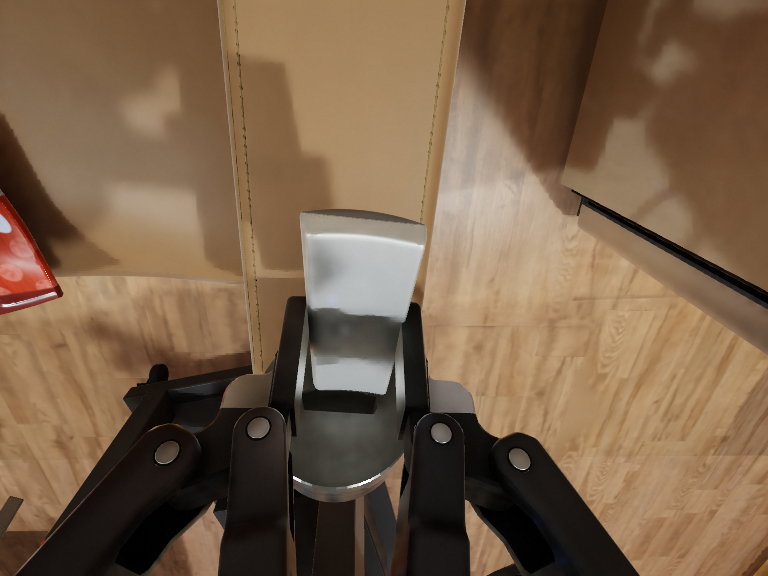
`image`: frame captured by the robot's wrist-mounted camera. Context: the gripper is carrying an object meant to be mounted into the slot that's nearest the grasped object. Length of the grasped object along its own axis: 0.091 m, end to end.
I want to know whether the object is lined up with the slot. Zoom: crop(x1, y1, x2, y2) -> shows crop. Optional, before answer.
crop(230, 160, 520, 450)
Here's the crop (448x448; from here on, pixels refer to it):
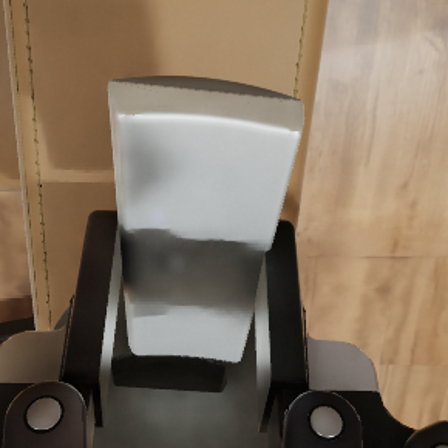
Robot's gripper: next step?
Tilt the object's tail end 4 degrees nearer to the camera, pivoting on its leading end. Shift the object 5 mm to the left and 3 mm nearer to the camera. Then guide it straight in.
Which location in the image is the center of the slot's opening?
(167, 369)
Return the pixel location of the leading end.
(186, 346)
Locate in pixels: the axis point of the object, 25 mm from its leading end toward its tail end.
(190, 301)
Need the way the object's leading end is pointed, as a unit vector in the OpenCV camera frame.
[-0.10, 0.62, 0.78]
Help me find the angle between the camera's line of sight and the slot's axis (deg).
19
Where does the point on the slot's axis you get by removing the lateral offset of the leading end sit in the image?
(168, 357)
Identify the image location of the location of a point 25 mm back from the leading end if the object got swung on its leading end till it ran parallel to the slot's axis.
(189, 308)
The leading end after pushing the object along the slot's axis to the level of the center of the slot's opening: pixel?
(185, 357)
